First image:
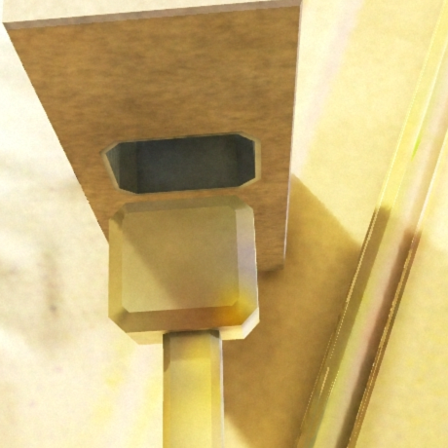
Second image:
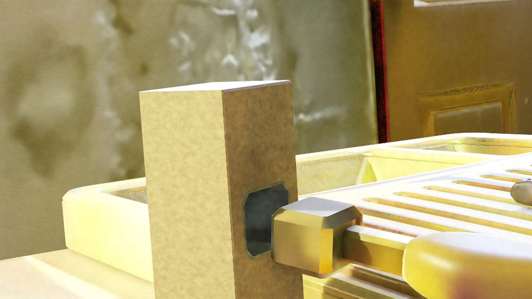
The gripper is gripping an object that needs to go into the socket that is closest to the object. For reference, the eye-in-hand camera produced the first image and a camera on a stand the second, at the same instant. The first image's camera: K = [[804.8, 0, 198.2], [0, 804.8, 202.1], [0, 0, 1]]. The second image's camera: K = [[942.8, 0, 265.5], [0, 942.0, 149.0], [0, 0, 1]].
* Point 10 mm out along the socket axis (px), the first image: [185, 214]
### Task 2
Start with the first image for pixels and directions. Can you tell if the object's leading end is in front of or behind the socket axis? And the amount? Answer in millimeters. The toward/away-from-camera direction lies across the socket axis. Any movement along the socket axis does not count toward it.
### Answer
Behind, 3.1 mm
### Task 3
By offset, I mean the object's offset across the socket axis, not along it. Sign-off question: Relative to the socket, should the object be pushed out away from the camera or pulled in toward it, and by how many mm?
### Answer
In toward the camera, 3.1 mm
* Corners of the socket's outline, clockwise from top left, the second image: [243, 195], [287, 181], [290, 241], [247, 259]
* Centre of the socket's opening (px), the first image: [183, 166]
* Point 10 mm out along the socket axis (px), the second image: [293, 220]
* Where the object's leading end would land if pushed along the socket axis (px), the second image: [267, 228]
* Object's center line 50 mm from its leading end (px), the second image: [424, 257]
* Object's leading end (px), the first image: [184, 210]
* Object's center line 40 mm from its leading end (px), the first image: [194, 432]
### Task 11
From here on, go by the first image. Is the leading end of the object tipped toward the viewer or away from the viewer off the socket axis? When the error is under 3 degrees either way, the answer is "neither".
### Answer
Toward
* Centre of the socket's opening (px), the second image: [268, 219]
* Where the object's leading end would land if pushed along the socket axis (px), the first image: [182, 173]
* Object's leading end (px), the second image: [287, 229]
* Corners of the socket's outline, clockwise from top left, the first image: [101, 144], [254, 132], [255, 185], [121, 195]
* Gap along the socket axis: 7.8 mm
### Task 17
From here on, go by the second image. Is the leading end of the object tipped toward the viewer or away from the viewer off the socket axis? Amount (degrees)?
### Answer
Toward, 1.2 degrees
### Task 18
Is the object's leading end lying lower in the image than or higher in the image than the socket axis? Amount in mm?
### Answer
Lower, 3.1 mm
